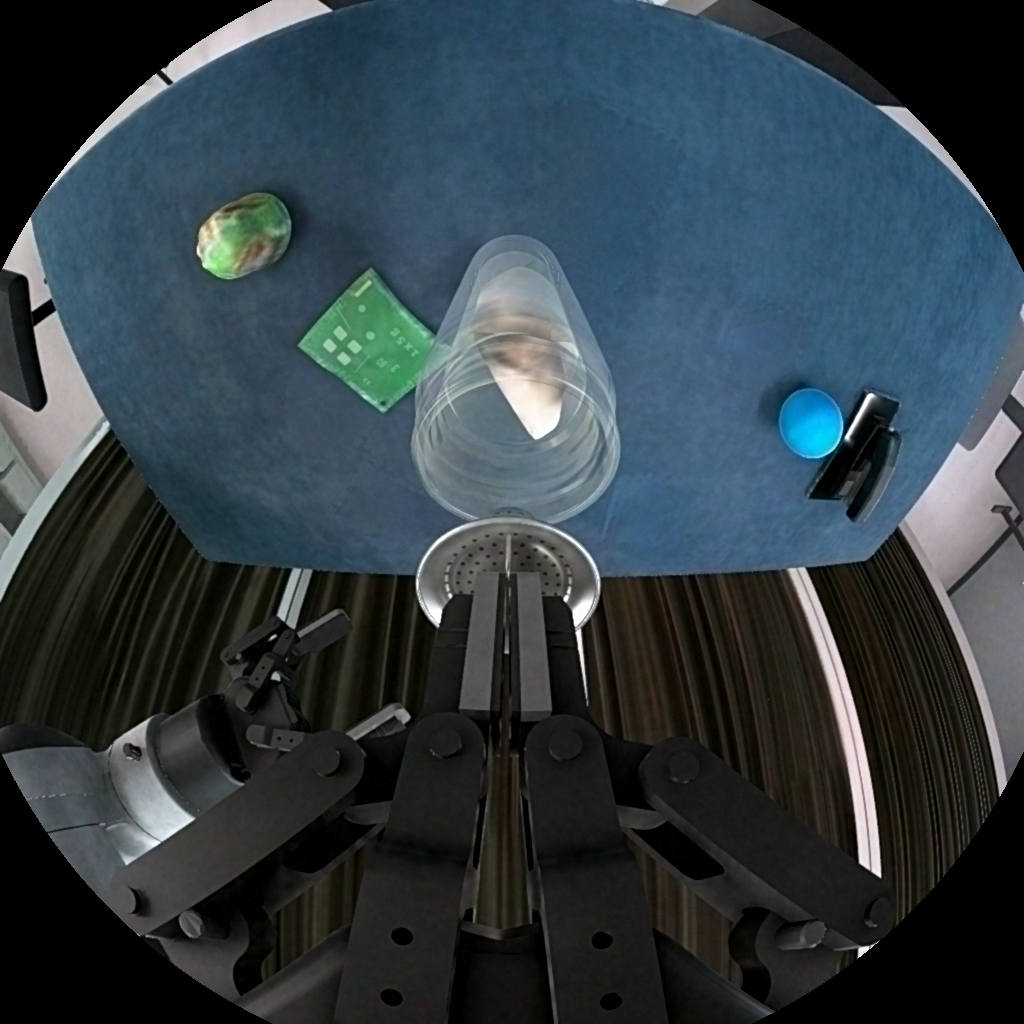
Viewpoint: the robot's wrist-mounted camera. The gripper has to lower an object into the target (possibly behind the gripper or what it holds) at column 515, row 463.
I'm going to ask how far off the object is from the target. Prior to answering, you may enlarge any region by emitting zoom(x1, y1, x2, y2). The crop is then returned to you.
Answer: zoom(210, 230, 660, 680)
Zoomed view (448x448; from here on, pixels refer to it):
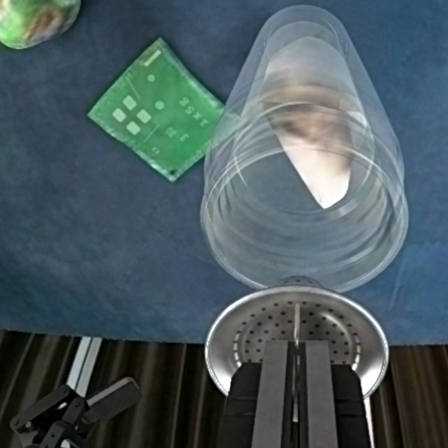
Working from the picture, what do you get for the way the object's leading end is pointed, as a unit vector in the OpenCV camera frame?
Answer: [0.01, -0.52, 0.85]
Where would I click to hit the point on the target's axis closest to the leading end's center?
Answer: x=304, y=240
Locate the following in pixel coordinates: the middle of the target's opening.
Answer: x=304, y=232
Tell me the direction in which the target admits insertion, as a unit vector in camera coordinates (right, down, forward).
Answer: [0.00, -0.74, 0.67]
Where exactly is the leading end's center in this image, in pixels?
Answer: x=298, y=303
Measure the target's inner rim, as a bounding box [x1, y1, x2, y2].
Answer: [211, 151, 396, 293]
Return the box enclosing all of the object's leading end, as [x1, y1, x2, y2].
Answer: [263, 273, 332, 330]
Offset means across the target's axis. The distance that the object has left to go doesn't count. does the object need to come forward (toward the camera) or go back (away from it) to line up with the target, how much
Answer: forward, 26 mm
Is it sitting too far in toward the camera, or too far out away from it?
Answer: Too far out away from it
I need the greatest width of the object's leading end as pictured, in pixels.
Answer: 69 px
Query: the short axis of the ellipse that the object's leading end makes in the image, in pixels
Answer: 57 px
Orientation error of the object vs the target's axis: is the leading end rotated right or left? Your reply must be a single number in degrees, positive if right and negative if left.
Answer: 1
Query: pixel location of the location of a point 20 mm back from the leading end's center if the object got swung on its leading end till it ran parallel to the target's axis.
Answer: x=297, y=360
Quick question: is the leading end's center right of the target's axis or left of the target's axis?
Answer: Left
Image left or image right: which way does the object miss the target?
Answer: Image left
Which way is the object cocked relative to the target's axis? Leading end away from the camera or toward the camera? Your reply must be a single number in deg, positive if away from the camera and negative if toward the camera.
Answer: 17
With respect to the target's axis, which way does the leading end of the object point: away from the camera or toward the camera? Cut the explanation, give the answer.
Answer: Away
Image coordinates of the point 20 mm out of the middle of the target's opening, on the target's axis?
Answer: x=304, y=291
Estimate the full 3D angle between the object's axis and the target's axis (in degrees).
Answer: 17°
